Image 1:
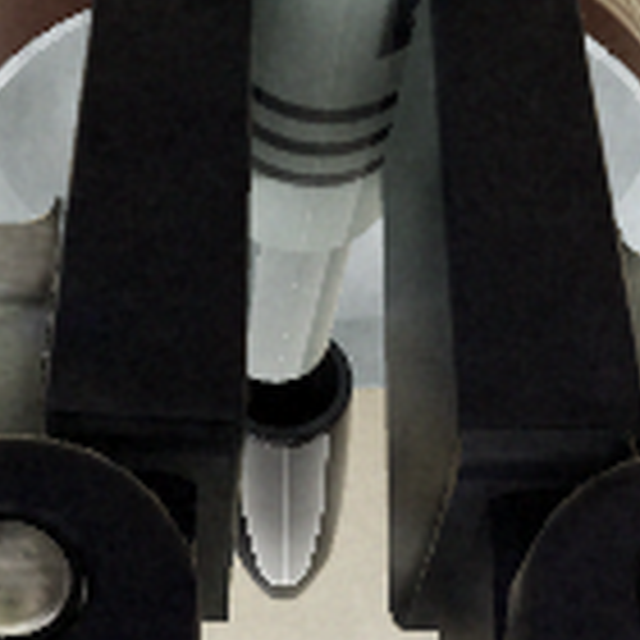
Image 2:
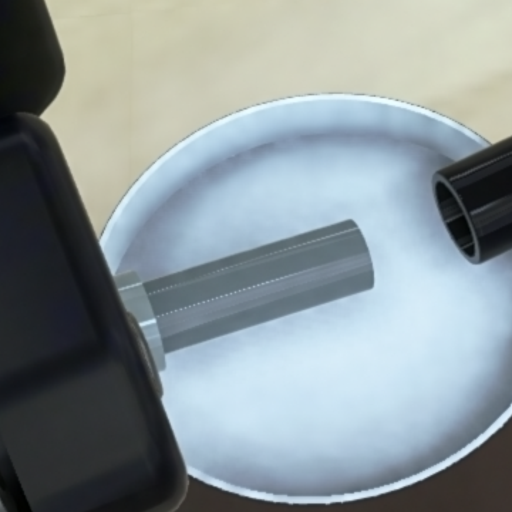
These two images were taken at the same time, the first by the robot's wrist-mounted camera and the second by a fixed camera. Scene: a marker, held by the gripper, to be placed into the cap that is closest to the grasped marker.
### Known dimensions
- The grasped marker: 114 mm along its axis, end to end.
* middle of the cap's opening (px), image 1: [282, 378]
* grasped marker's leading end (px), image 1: [273, 332]
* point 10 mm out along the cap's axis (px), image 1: [282, 321]
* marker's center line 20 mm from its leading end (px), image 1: [292, 218]
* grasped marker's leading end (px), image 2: [359, 254]
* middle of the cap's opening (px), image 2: [455, 219]
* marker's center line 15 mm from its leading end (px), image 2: [243, 291]
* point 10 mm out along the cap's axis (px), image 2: [383, 252]
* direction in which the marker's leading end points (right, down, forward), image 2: [0.92, -0.30, 0.24]
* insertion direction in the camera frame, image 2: [0.89, -0.42, 0.17]
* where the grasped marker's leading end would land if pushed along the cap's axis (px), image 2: [457, 208]
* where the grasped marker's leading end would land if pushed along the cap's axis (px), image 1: [274, 408]
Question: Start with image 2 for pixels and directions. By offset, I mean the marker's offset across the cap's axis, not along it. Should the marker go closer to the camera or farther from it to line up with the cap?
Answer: Farther
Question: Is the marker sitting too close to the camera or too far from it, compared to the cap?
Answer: Too close
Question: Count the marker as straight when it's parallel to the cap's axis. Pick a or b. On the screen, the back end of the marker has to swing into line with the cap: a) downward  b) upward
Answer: a
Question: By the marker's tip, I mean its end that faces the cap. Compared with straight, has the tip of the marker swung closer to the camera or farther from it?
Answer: farther
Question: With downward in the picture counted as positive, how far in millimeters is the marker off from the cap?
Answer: -1.1 mm
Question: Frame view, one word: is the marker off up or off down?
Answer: up
